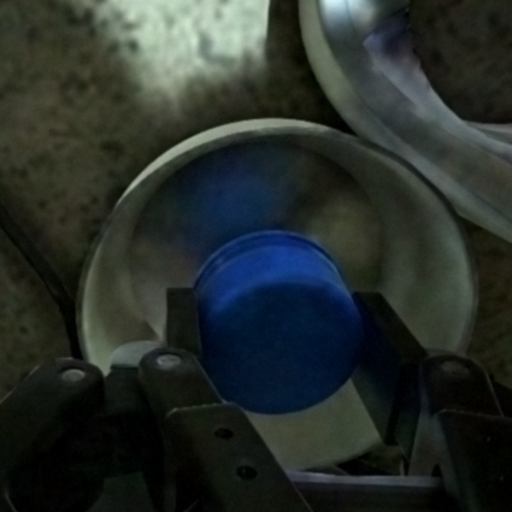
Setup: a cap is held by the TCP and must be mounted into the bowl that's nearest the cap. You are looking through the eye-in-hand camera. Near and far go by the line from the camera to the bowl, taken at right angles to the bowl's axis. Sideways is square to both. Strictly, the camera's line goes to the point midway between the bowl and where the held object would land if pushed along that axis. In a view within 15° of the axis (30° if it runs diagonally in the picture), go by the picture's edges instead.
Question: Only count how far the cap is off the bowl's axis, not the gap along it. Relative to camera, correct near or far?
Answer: Far
